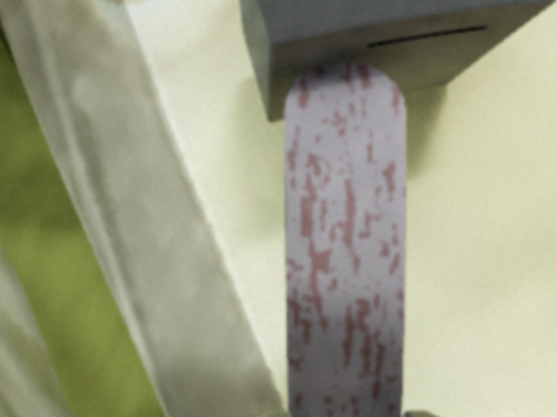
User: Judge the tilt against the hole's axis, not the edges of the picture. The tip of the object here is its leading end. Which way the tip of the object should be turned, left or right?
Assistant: It should be turned to the left.
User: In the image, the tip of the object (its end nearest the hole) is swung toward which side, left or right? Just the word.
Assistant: right
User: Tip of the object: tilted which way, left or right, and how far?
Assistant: 14° to the right
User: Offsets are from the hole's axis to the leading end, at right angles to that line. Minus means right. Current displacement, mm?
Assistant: 14 mm
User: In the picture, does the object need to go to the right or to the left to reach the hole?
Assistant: It needs to go to the right.
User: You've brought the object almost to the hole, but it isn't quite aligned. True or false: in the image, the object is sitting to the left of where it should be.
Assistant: True
